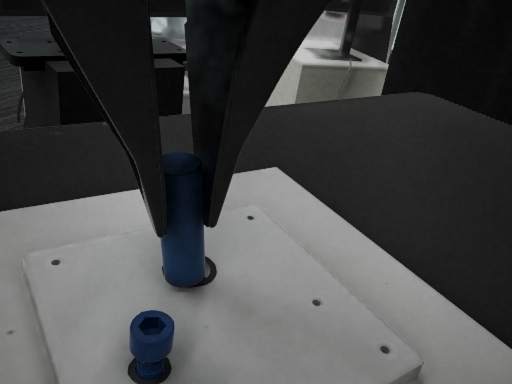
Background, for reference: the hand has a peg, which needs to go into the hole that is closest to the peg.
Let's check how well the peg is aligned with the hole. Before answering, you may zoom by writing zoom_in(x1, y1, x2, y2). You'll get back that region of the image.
zoom_in(90, 150, 280, 340)
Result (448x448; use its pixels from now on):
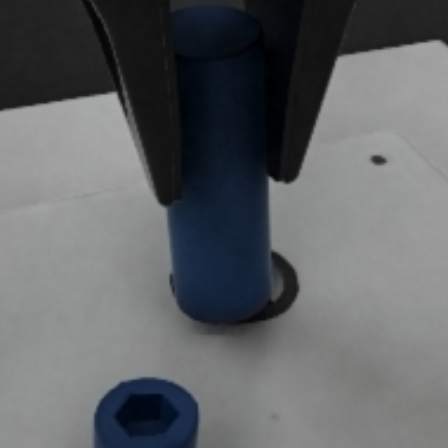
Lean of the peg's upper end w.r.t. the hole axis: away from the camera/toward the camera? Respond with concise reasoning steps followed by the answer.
If it were straight, the peg would be seen about 50° from end-on
It's seen about 47° from end-on
Its upper end leans 50 - 47 = 3° toward the camera, so its lower end points away from the camera
=> Toward
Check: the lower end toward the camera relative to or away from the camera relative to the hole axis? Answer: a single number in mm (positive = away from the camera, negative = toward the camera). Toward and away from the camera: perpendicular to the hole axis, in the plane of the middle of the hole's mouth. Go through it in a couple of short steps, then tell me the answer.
Lower end at [224, 292], hole at [234, 280]
Gap along the axis ≈ 2.0 mm
Pushed straight in, it lands at [223, 301]
Its miss has a component of 22.2 px toward the camera
Scale that way ≈ 3.89 px/mm
Offset = 22.2 / 3.89 = 5.7 mm
=> -5.7
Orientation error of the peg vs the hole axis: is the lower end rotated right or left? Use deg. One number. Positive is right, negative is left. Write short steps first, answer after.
Lower end at [224, 292]
30 mm back along its center line: [213, 144]
If it were straight, that would be at [238, 140]
The difference has a component of 24.1 px left
At about 6.67 px/mm, that's 24.1 / 6.67 = 3.6 mm
Its upper end leans asin(3.6 / 30) = 7° that way, so its lower end points right
=> 7
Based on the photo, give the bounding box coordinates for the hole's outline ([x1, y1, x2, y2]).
[183, 248, 284, 313]
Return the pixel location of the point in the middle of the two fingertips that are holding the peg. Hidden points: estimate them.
[229, 186]
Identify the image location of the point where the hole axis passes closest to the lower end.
[235, 270]
